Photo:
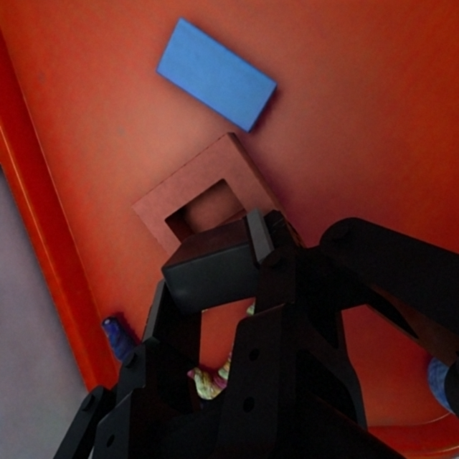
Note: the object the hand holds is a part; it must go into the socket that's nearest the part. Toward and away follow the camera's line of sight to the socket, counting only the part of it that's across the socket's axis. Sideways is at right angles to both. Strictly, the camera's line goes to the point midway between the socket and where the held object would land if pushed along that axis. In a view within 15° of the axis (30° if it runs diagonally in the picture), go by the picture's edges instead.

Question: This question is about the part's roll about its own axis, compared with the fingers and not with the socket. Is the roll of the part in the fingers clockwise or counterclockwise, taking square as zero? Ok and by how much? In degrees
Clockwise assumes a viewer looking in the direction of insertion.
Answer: 19° clockwise
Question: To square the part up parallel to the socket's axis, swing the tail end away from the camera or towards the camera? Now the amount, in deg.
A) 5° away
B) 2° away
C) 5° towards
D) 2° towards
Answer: B
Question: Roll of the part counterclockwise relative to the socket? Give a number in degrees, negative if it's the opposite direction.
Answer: -15
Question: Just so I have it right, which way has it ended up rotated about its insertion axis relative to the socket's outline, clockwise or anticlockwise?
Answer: Clockwise
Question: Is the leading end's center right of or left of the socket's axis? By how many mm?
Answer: 20 mm right
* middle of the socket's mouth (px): (204, 216)
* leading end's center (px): (230, 244)
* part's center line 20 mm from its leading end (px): (224, 258)
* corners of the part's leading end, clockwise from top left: (187, 236), (260, 212), (274, 253), (202, 274)
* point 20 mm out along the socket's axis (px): (196, 226)
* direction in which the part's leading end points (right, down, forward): [0.13, -0.27, 0.95]
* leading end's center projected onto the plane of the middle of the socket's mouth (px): (233, 235)
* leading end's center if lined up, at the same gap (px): (198, 224)
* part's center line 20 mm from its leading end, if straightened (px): (224, 259)
